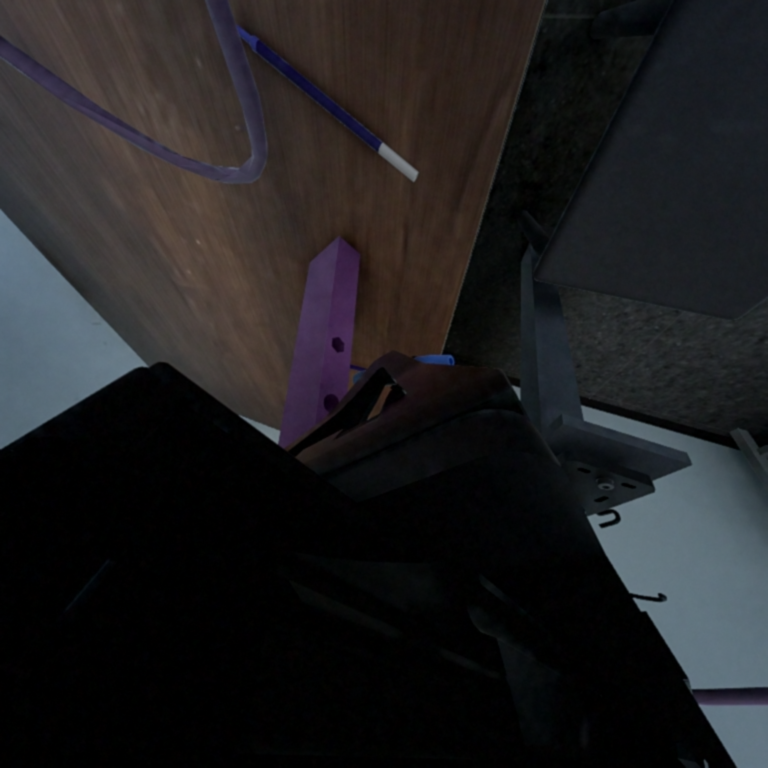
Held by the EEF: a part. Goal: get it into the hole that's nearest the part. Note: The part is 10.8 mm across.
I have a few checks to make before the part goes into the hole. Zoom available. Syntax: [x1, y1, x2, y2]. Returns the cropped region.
[290, 350, 390, 450]
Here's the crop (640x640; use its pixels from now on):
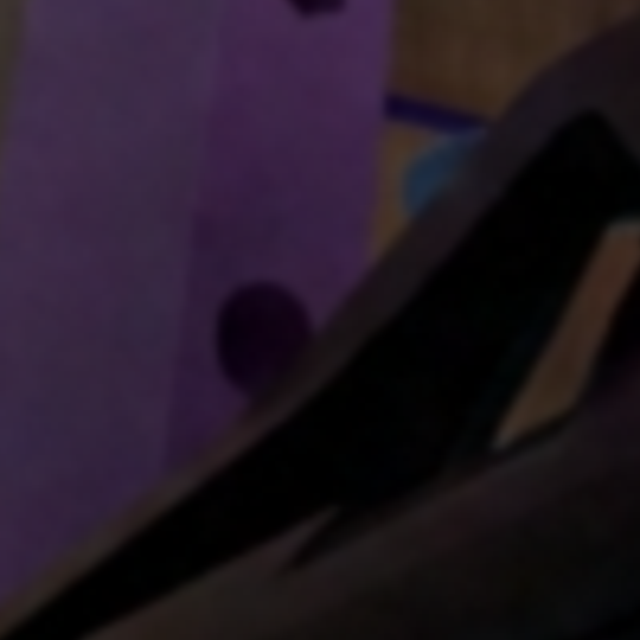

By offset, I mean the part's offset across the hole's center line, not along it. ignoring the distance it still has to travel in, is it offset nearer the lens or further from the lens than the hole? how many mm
nearer the lens, 2.8 mm
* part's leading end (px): (443, 195)
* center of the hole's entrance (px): (267, 341)
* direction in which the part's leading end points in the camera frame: [-0.69, 0.12, 0.71]
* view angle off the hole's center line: 38°
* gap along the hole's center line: 30.4 mm
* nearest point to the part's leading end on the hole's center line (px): (493, 286)
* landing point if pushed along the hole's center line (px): (220, 263)
